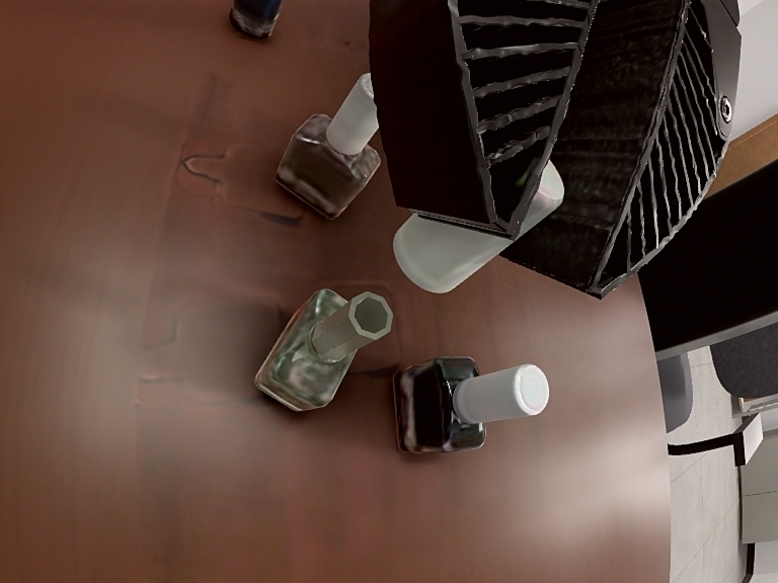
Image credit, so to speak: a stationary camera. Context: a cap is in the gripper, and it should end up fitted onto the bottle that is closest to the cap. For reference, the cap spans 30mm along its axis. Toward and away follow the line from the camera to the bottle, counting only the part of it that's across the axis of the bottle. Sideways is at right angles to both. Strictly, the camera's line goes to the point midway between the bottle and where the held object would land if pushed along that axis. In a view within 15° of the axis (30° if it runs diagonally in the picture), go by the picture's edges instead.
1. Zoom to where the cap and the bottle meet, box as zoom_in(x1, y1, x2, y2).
zoom_in(300, 170, 480, 350)
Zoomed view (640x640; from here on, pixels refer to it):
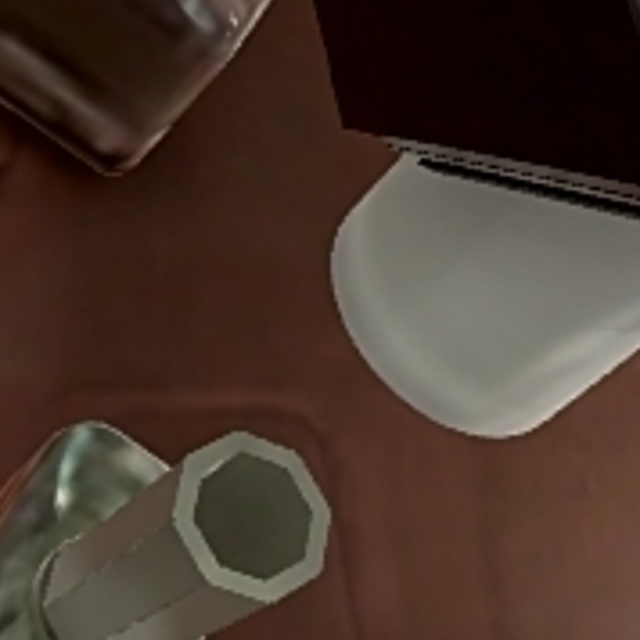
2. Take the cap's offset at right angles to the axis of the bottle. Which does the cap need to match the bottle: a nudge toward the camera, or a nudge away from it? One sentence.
It needs a nudge toward the camera.
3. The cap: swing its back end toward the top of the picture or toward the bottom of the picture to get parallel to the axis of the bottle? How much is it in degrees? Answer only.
Down, 5 deg
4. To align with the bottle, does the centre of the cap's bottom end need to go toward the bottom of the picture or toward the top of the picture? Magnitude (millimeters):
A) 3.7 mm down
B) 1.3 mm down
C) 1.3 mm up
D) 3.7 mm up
A
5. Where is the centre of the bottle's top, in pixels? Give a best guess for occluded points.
(253,515)
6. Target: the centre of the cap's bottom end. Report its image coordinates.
(455,309)
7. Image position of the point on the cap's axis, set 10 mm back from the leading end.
(561,213)
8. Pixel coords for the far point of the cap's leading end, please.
(530,262)
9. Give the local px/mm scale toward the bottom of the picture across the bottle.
14.7
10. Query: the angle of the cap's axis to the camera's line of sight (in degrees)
49 deg
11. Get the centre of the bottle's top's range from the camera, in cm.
9.7 cm
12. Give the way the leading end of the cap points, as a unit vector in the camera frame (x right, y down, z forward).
[-0.49, 0.44, 0.75]
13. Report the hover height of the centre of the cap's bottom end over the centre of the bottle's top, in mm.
23.4 mm
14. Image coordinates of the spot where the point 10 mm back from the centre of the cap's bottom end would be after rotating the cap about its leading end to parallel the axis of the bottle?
(563,233)
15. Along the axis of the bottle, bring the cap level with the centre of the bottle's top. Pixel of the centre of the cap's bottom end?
(266,442)
